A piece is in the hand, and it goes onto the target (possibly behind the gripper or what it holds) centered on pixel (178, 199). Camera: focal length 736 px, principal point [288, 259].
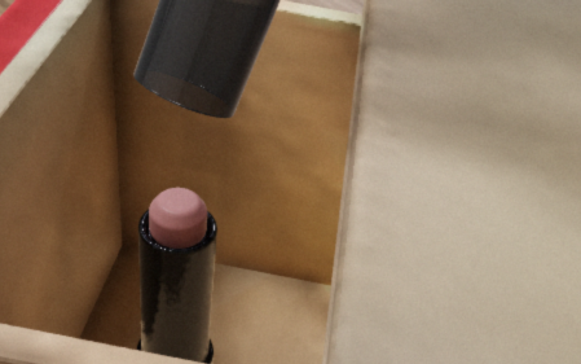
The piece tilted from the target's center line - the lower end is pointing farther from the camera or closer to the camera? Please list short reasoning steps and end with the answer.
If it were straight, the piece would be seen about 58° from end-on
It's seen about 76° from end-on
Its top leans 76 - 58 = 18° farther from the camera, so its lower end points closer to the camera
Final answer: closer
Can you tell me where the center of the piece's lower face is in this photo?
[184, 93]
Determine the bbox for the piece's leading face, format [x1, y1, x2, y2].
[133, 70, 233, 118]
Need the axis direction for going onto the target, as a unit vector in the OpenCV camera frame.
[-0.13, 0.71, 0.69]
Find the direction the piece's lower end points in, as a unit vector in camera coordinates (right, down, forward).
[-0.40, 0.83, 0.38]
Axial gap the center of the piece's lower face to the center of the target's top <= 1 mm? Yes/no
no
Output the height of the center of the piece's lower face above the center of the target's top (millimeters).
23.9 mm
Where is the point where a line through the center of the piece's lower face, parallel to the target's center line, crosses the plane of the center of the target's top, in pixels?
[180, 197]
